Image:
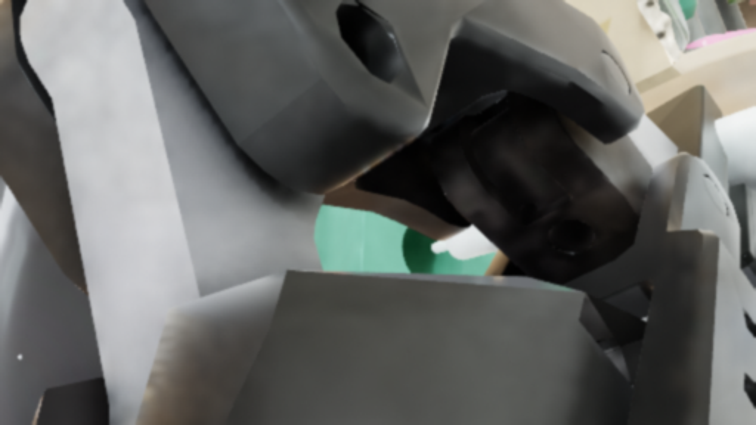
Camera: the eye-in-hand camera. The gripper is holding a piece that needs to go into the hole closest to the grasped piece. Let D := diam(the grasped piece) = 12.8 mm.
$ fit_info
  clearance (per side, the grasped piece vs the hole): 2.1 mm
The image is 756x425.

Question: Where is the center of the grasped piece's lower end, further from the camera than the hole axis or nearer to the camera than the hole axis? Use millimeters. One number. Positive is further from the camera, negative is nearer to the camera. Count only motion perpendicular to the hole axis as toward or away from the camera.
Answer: -3.9

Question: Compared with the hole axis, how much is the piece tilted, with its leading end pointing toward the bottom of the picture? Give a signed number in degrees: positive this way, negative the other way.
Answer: -3.9
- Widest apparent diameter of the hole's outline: 75 px
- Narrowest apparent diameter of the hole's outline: 58 px
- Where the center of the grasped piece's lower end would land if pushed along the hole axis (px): (419, 254)

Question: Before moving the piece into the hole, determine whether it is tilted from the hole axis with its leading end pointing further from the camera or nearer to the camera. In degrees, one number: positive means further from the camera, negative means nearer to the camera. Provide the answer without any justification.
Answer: 2.6

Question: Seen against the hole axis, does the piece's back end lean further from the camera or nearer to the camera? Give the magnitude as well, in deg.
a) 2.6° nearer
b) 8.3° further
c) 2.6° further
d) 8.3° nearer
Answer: a
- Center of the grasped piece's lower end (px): (433, 248)
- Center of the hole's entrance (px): (433, 252)
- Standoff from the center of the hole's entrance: 5.4 mm
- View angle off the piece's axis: 36.3°
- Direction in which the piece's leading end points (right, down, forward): [-0.51, 0.21, 0.83]
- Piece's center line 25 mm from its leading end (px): (505, 226)
